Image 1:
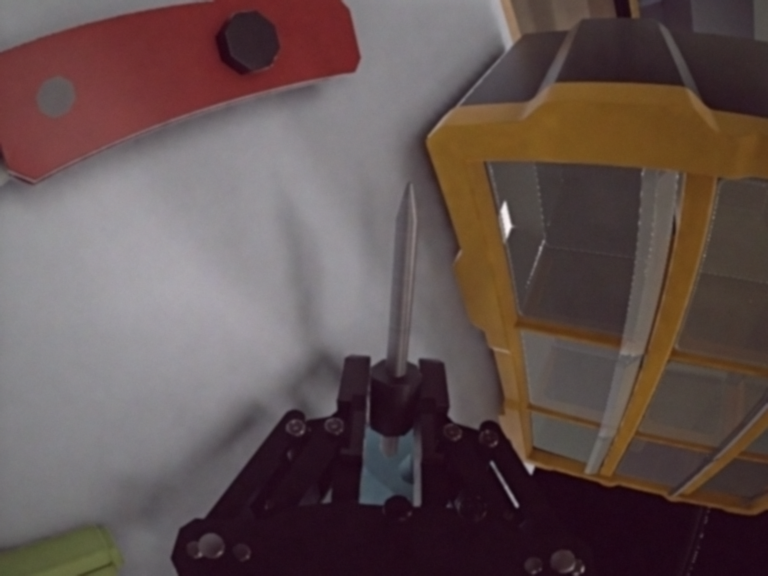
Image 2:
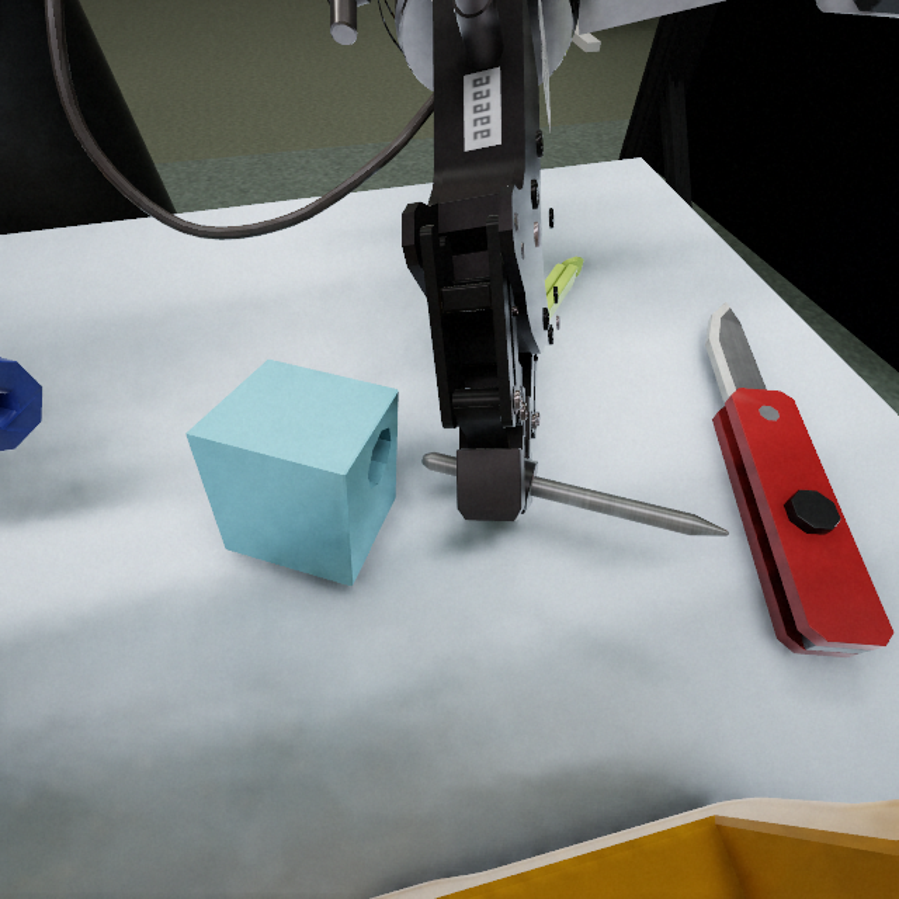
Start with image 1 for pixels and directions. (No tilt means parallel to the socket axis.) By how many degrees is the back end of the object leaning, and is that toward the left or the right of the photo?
8°, toward the right.

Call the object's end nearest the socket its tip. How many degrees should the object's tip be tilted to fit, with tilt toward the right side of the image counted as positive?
8°

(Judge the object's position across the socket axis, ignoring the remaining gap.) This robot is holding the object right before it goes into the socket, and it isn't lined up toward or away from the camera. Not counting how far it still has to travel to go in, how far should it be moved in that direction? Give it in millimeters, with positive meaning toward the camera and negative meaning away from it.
-1.7 mm

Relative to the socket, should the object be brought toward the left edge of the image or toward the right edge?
It should be brought toward the right edge.

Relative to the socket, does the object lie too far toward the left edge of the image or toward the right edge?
It lies too far toward the left edge.

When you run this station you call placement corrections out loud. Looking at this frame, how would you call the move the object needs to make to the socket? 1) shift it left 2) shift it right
2
